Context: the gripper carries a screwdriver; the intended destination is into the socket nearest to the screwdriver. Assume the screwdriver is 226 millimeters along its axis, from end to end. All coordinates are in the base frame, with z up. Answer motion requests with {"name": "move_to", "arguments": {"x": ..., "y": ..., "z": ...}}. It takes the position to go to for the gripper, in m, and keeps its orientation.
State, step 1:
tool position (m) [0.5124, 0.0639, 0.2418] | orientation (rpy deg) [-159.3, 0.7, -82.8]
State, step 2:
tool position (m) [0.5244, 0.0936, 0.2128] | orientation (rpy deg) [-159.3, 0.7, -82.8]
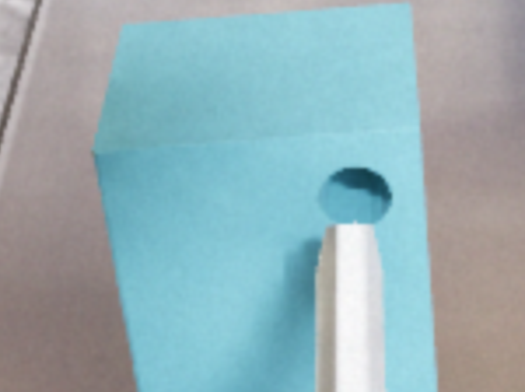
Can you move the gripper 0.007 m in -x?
{"name": "move_to", "arguments": {"x": 0.5174, "y": 0.0936, "z": 0.2128}}

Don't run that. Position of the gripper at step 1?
[0.5124, 0.0639, 0.2418]
